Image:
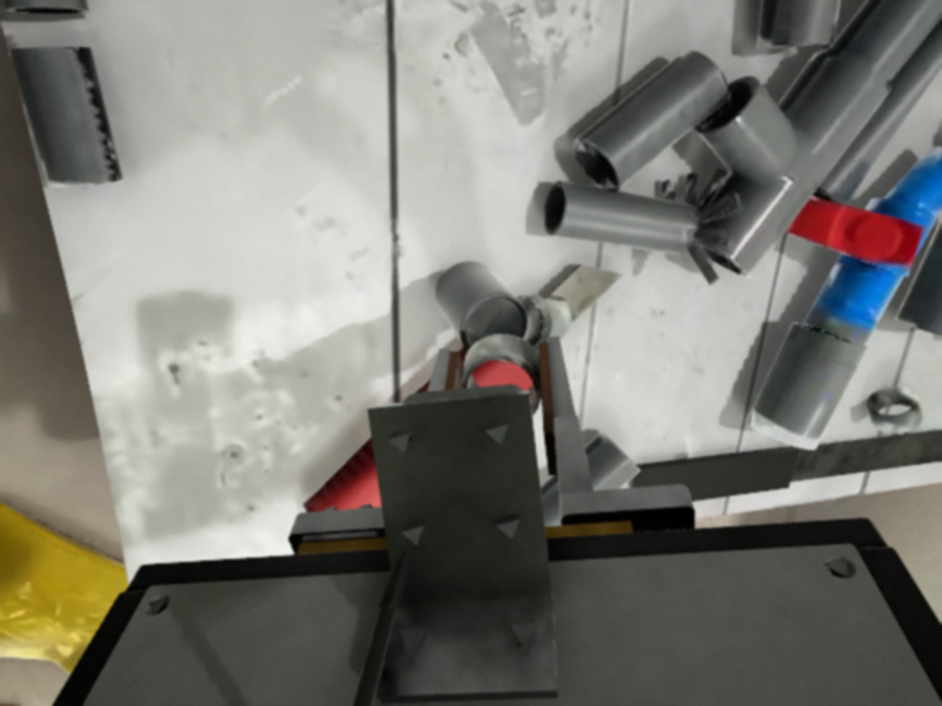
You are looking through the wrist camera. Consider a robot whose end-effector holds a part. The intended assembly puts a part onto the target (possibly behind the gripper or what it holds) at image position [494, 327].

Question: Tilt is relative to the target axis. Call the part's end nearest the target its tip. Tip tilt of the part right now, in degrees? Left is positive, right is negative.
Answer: -20.9°
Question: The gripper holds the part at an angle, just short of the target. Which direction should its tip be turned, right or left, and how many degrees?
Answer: Left, 20.9 degrees
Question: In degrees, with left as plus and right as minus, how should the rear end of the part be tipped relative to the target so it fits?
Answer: -20.9°
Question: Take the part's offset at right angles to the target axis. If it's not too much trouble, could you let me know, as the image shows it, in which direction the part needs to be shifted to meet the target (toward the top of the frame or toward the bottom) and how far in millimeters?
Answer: Toward the top of the frame, 9.7 mm
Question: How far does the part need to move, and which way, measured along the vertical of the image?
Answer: 9.7 mm toward the top
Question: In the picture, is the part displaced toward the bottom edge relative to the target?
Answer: Yes
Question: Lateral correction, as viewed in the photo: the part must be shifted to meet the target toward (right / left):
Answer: Right
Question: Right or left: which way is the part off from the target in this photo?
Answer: It's off to the left.
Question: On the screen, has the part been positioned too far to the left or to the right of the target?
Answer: It has been positioned too far to the left.
